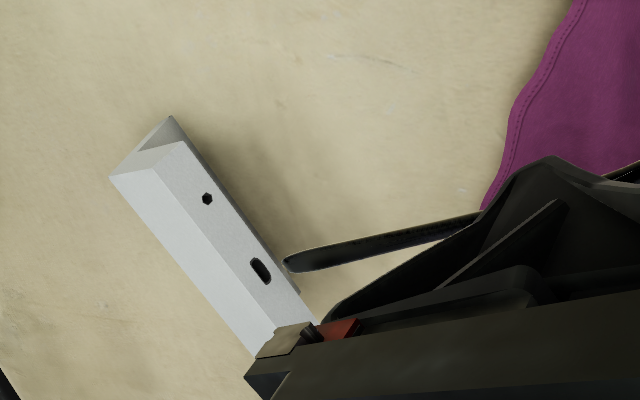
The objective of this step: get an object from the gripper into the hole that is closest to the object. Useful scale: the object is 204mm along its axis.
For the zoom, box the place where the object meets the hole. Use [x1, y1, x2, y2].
[220, 200, 350, 330]
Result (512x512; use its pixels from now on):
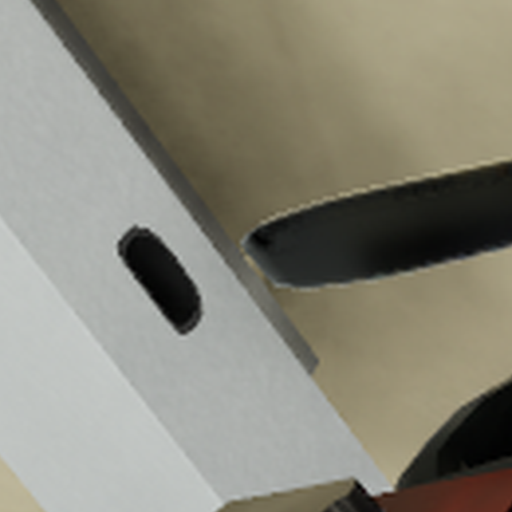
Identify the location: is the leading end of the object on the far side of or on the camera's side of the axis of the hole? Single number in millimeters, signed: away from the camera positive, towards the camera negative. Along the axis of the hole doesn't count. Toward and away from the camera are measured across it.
7.2
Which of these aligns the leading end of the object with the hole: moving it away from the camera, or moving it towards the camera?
Towards
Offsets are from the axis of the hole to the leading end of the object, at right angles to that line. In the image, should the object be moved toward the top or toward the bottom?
Bottom
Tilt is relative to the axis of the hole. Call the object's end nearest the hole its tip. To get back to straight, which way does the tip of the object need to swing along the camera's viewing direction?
Toward the camera
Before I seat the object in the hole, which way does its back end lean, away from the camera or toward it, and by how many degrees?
Toward the camera, by 1.9 degrees.
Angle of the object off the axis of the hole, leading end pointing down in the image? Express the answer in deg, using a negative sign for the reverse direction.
9.4
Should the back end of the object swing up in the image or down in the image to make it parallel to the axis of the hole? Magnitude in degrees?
Down, 9.4 degrees
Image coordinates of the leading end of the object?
(254, 261)
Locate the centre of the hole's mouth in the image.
(163, 277)
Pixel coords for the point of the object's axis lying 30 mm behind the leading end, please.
(447, 212)
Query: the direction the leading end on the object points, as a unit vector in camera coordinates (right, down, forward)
[-0.59, 0.21, 0.78]
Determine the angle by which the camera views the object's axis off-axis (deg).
34.5 degrees
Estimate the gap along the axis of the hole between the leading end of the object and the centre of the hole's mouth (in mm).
4.3 mm
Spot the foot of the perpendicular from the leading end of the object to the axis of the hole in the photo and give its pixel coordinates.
(189, 278)
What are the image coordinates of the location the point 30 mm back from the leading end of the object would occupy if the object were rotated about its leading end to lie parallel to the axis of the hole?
(456, 270)
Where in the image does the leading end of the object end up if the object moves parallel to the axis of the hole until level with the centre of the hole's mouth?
(227, 260)
